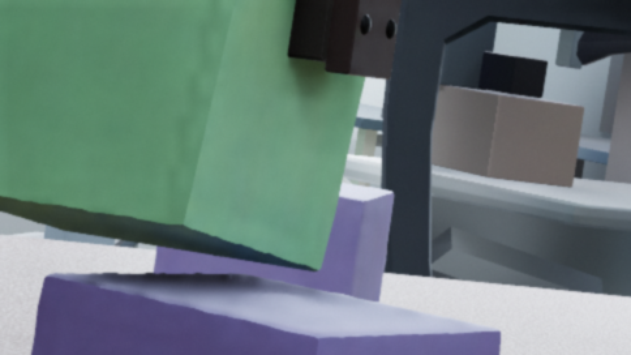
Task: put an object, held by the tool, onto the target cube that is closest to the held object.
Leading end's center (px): x=118, y=230
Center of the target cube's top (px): x=277, y=300
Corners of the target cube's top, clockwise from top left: x=39, y=270, x=242, y=272, x=505, y=328, x=318, y=332
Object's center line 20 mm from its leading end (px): x=140, y=123
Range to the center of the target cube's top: 48.6 cm
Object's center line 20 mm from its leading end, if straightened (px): x=134, y=121
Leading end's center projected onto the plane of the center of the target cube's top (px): x=113, y=267

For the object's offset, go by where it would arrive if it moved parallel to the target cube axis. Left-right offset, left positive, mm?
29.9 mm

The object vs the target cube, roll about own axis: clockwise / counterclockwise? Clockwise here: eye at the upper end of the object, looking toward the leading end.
Counterclockwise

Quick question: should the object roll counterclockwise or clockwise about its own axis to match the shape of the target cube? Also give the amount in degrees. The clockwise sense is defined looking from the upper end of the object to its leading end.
9.0° clockwise

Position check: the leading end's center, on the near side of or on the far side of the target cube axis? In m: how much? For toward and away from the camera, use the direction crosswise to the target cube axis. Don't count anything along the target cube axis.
0.0177 m to the far side

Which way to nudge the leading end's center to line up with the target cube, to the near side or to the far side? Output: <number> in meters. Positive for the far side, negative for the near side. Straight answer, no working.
-0.0177

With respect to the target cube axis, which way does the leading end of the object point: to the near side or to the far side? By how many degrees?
8.4° to the near side

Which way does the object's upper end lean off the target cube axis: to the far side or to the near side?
Far side
